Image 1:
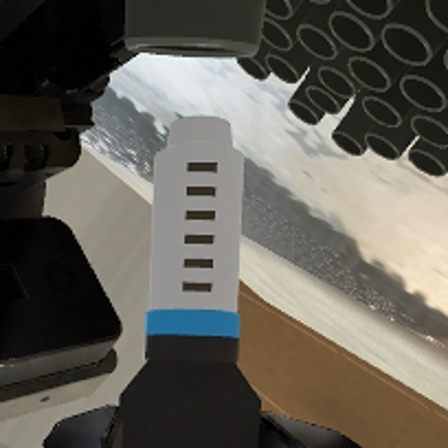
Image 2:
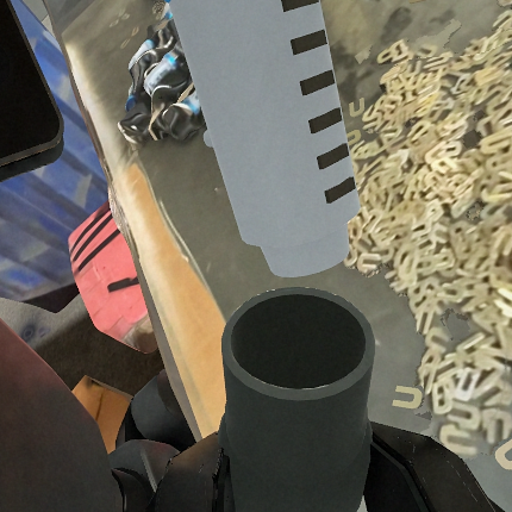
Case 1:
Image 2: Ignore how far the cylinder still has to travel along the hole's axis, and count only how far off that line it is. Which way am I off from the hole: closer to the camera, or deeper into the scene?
Deeper into the scene.

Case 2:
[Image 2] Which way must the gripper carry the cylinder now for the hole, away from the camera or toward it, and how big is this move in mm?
Toward the camera, 2.4 mm.

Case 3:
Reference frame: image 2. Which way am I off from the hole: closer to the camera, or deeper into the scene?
Deeper into the scene.

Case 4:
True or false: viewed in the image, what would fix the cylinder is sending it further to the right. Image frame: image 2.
False

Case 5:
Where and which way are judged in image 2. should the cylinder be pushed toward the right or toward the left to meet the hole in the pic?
toward the left

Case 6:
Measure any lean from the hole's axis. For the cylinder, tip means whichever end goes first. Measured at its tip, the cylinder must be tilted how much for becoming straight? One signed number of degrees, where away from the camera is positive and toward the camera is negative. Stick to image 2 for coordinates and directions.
+16°

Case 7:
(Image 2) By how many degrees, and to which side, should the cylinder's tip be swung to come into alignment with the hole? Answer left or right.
15 degrees, left

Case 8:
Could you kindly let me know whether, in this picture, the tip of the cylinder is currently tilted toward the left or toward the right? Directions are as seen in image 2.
The tip is tilted toward the right.

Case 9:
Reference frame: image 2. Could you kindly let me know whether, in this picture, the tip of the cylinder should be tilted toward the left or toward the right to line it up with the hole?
The tip should be tilted toward the left.
